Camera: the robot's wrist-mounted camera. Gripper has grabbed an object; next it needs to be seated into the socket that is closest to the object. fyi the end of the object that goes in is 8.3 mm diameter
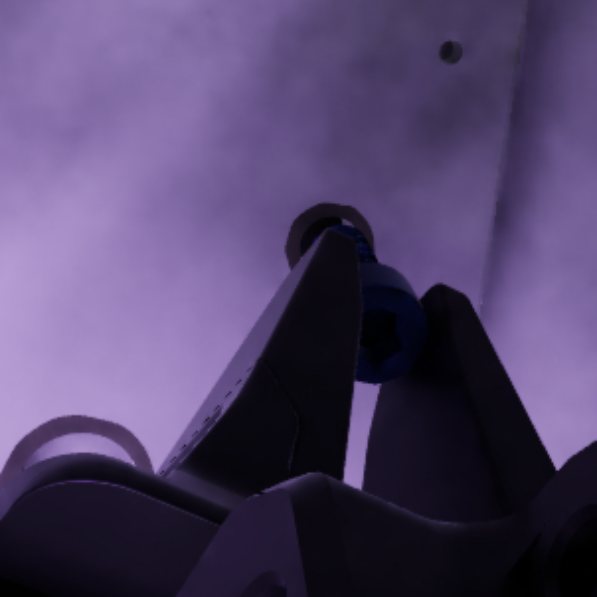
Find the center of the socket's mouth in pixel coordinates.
(330, 246)

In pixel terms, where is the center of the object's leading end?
(338, 251)

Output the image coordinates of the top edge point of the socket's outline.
(330, 216)

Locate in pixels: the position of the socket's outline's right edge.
(360, 244)

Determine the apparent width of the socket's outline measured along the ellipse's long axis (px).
63

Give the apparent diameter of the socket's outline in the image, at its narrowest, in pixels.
58

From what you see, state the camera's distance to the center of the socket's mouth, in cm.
21.7 cm

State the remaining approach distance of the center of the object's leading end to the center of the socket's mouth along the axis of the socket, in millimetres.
10.0 mm

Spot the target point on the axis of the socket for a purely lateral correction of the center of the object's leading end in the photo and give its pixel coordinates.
(348, 265)

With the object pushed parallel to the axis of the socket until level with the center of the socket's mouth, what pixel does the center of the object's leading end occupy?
(321, 233)

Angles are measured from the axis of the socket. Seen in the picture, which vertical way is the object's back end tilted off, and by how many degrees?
Down, 5°

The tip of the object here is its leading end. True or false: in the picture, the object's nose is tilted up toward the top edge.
True

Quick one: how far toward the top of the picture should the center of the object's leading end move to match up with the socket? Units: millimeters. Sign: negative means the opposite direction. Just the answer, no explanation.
-2.0

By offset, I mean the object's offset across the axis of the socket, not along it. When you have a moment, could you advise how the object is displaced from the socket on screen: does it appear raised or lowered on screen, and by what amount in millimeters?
Raised, 2.0 mm

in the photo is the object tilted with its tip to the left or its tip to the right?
right

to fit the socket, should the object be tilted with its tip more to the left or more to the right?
left
